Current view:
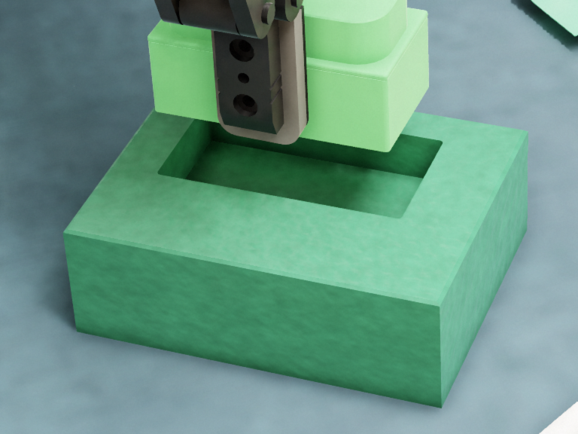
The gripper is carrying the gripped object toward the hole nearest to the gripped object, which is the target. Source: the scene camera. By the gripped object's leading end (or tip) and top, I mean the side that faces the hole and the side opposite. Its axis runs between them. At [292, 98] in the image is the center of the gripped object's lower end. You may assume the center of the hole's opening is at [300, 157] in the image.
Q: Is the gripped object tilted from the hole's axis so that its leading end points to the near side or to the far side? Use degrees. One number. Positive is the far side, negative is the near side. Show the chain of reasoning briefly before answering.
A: Leading end at [292, 98]
10 mm back along its center line: [290, 65]
If it were straight, that would be at [290, 66]
The difference has a component of 0.4 px to the far side
At about 2.17 px/mm, that's 0.4 / 2.17 = 0.2 mm
Its top leans asin(0.2 / 10) = 1° that way, so its leading end points to the near side
Final answer: -1
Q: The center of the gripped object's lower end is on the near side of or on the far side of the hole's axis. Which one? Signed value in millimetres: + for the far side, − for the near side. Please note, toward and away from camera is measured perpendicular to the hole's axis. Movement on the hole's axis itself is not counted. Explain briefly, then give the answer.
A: Leading end at [292, 98], hole at [300, 157]
Gap along the axis ≈ 16.9 mm
Pushed straight in, it lands at [295, 152]
Its miss has a component of 5.8 px to the far side
Scale that way ≈ 2.23 px/mm
Offset = 5.8 / 2.23 = 2.6 mm
Final answer: 2.6
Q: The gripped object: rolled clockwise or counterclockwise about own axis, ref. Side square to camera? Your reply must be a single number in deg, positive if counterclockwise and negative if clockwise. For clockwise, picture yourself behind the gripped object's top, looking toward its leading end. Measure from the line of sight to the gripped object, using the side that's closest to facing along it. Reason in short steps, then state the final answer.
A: Across its leading end, its midline runs from [179, 79] to [409, 118]
Square to the camera, that would run from [168, 106] to [416, 90]
So it's rolled about 23° clockwise
Final answer: -23
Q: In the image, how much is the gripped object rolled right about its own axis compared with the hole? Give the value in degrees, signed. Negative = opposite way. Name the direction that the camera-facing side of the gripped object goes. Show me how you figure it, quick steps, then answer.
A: Across its leading end, its midline runs from [179, 79] to [409, 118]
Matched to the hole, that would run from [178, 79] to [410, 118]
So it's rolled about 1° left
Final answer: -1
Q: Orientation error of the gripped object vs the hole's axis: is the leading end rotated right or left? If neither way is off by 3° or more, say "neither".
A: neither
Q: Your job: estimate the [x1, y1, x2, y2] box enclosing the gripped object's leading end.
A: [154, 47, 430, 153]
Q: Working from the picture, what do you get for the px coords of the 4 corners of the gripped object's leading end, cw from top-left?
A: [202, 47], [430, 85], [388, 153], [154, 111]
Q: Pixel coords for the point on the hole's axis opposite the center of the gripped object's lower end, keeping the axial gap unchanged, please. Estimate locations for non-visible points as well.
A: [297, 103]
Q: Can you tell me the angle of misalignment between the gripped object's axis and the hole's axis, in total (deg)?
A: 1°
